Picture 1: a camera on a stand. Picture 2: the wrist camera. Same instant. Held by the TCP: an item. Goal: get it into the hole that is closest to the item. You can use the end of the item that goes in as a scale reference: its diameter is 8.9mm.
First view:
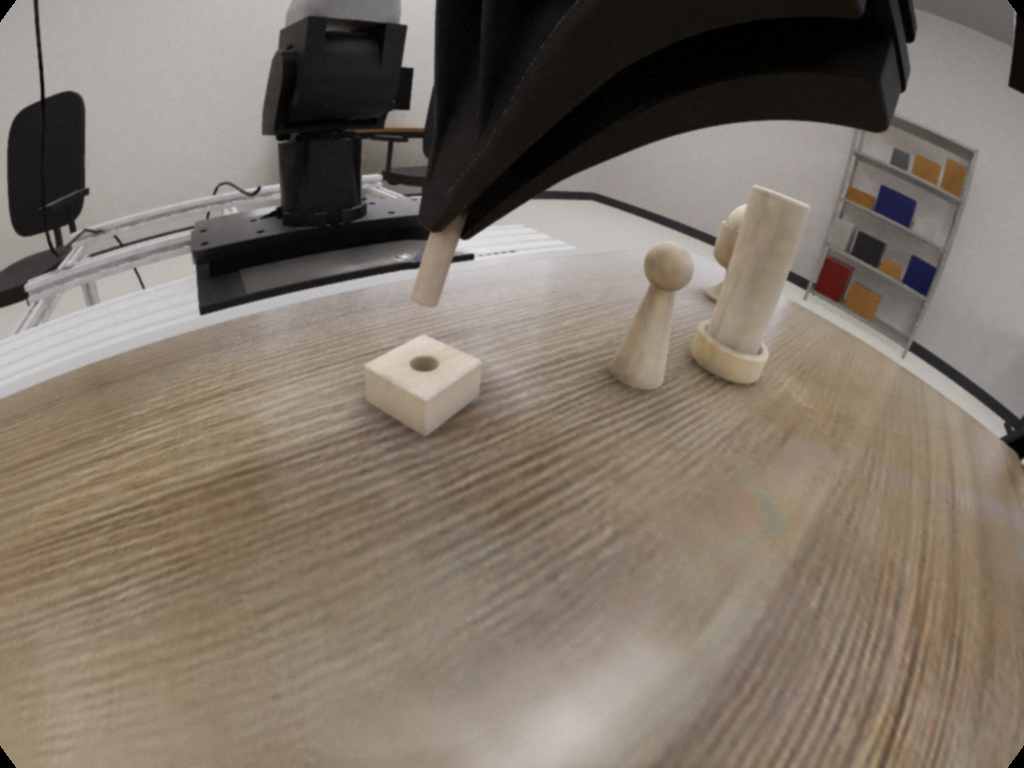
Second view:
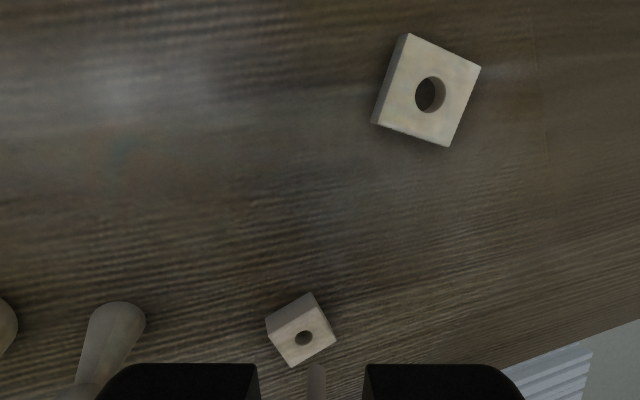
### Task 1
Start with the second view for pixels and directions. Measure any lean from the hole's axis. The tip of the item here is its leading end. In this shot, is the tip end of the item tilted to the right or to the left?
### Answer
It's tilted to the right.
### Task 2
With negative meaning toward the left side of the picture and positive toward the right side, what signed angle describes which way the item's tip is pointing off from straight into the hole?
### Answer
+16°
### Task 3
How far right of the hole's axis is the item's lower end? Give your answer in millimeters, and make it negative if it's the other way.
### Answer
0.9
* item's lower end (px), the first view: [423, 301]
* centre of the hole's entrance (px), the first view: [424, 362]
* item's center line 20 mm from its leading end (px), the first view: [443, 241]
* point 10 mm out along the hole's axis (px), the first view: [424, 336]
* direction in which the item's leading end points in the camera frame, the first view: [-0.35, 0.85, 0.39]
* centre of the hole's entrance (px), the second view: [303, 338]
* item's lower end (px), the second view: [316, 370]
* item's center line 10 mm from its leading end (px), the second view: [316, 388]
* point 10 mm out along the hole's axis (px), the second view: [308, 351]
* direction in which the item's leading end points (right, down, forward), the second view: [0.01, -0.33, 0.94]
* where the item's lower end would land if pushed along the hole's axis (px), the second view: [305, 337]
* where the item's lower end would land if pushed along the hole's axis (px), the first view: [422, 363]
